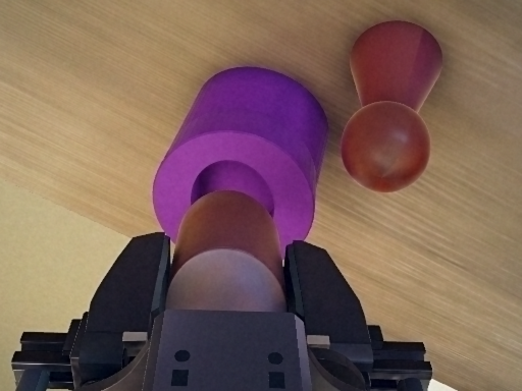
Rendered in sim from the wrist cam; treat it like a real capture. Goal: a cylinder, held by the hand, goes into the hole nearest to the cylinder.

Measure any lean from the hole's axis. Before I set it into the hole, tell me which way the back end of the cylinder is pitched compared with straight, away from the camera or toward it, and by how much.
Toward the camera by 9°
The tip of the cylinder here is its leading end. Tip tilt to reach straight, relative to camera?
9° toward the camera.
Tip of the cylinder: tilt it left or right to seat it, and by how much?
Right by 6°
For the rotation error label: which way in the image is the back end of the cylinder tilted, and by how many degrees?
Right, 6°
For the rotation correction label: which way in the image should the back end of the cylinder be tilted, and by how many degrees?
Left, 6°
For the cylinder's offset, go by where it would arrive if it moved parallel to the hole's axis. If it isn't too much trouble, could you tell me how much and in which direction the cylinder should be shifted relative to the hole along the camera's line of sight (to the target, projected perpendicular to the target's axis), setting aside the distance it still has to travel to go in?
14.1 mm away from the camera
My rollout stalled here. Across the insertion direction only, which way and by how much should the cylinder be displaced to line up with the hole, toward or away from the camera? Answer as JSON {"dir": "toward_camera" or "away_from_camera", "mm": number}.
{"dir": "away_from_camera", "mm": 14.1}
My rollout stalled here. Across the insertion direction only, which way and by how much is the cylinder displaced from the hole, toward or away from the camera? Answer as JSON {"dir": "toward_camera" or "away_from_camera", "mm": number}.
{"dir": "toward_camera", "mm": 14.1}
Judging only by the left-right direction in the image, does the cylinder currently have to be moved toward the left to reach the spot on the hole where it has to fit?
Yes
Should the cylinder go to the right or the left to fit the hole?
It should go to the left.
